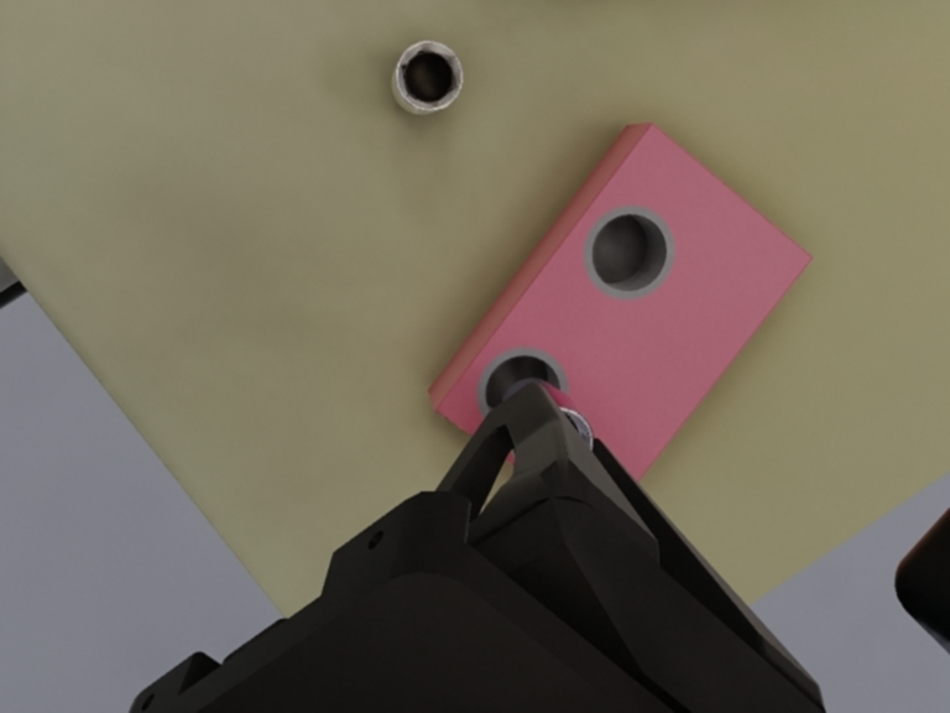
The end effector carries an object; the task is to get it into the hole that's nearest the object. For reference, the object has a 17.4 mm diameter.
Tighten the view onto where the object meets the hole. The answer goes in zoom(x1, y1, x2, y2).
zoom(460, 300, 620, 460)
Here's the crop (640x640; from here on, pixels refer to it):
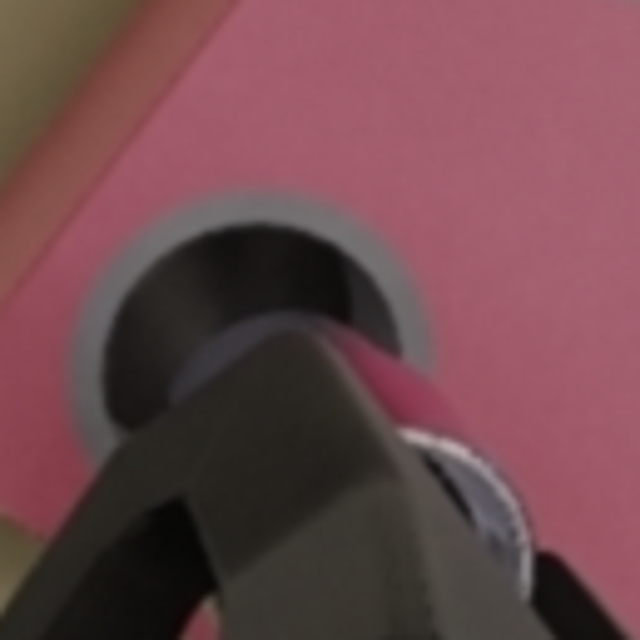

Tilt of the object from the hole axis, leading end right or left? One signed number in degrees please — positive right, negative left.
-1

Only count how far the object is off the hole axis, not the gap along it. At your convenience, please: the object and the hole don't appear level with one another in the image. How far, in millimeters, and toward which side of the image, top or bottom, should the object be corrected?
Toward the top, 3 mm

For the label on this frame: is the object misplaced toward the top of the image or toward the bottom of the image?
Bottom

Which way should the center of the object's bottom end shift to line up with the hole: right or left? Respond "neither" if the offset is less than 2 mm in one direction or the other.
neither

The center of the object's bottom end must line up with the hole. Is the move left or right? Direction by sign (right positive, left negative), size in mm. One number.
-1

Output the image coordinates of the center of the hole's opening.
(252, 371)

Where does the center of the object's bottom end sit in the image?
(280, 424)

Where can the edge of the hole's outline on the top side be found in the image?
(254, 222)

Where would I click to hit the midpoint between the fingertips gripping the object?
(347, 511)

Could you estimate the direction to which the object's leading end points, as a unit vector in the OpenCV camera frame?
[-0.15, -0.29, 0.95]

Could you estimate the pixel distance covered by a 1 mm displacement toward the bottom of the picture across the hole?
16.3

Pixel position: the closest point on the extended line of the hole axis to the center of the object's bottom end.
(260, 382)
